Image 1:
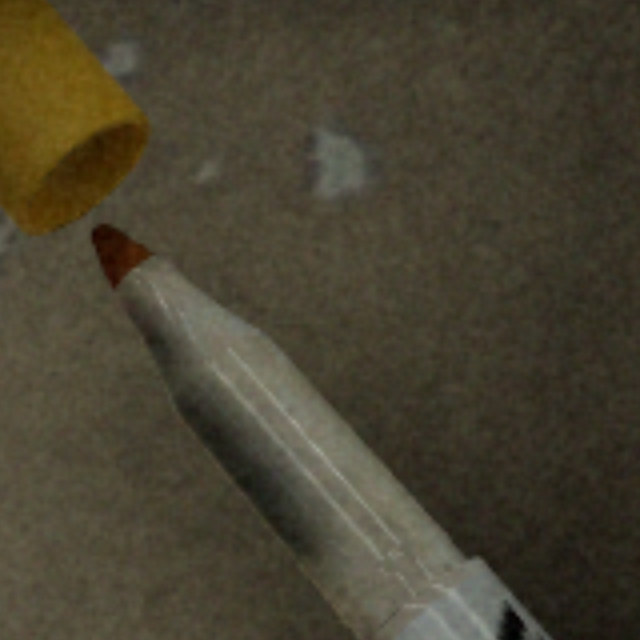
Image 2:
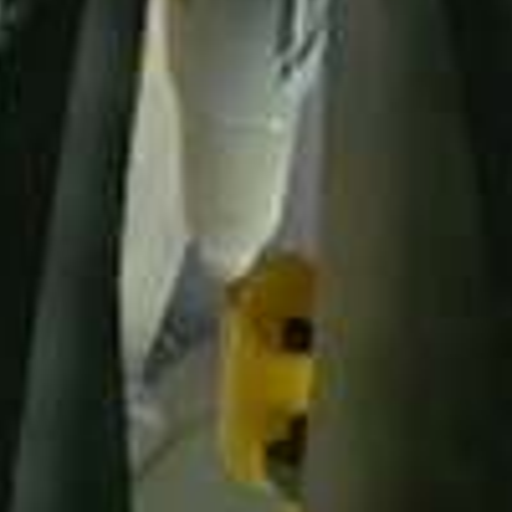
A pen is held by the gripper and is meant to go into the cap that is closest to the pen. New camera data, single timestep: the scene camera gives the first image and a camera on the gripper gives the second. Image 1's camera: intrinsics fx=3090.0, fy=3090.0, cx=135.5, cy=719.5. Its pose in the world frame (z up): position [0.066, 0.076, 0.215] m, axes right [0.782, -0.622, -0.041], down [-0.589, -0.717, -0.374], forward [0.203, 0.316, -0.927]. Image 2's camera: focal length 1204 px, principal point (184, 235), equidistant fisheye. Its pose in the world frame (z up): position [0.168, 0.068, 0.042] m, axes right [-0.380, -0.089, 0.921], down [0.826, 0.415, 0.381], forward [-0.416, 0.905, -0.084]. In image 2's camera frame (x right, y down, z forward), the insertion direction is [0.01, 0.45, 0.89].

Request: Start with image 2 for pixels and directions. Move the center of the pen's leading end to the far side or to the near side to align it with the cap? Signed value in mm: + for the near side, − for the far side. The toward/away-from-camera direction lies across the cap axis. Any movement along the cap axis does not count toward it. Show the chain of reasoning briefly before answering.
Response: Image 2: leading end at (226, 280), cap at (294, 305)
Image 1: leading end at (96, 227), cap at (86, 177)
Let g be the gap along the axis, d the offset away from image 2's camera, and s the offset to the right in image 2
s ≈ -6.3 mm
In image 2 it looks 1.1 mm out along the axis: 0.41 g + 0.91 d + 0.07 s = 1.1
In image 1 it looks 2.9 mm out along the axis: 0.94 g - 0.02 d - 0.35 s = 2.9
Solving: g = 0.8 mm, d = 1.3 mm
Final answer: +1.3
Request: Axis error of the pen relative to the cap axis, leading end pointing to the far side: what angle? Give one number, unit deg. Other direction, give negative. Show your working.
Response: If it were straight, the pen would be seen about 25° from end-on
It's seen about 25° from end-on
Its tail end leans 25 - 25 = 0°
Final answer: 0
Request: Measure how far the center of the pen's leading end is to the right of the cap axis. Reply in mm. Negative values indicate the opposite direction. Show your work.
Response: Leading end at (226, 280), cap at (294, 305)
Gap along the axis ≈ 0.8 mm
Pushed straight in, it lands at (226, 284)
Its miss has a component of 70.3 px left
Scale that way ≈ 11.17 px/mm
Offset = 70.3 / 11.17 = 6.3 mm
Final answer: -6.3
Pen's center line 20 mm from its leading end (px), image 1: (286, 450)
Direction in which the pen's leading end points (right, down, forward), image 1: [-0.62, -0.75, 0.22]
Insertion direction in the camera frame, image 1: [-0.62, -0.75, 0.21]
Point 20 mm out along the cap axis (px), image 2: (313, 196)
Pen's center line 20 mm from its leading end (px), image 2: (233, 166)
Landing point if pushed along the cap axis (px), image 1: (89, 219)
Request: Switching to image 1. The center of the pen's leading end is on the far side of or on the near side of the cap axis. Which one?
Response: Far side
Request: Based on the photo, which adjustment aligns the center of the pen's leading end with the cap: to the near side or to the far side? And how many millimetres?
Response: 6.2 mm to the near side
